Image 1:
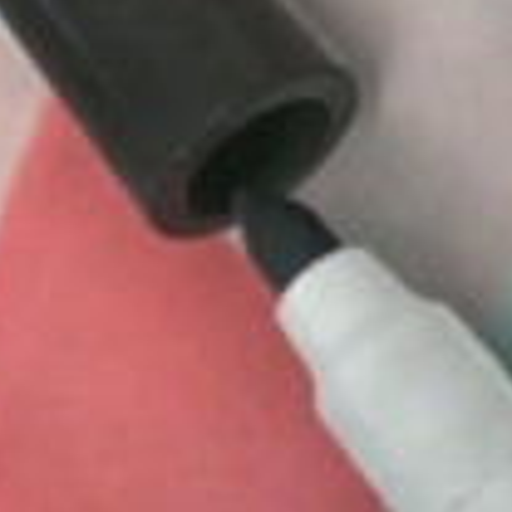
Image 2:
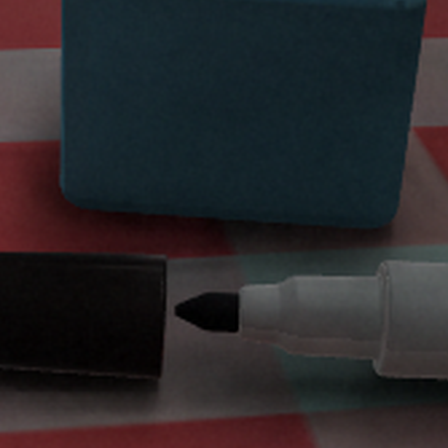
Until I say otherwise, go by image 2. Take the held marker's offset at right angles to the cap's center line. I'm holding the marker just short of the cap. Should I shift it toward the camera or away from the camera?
I should shift it away from the camera.
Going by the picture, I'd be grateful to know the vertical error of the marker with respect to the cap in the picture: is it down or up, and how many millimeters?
Up, 0.9 mm
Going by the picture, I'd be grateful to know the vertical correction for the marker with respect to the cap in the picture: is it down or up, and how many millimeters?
Down, 0.9 mm
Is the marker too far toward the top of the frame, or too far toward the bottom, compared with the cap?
Too far toward the top
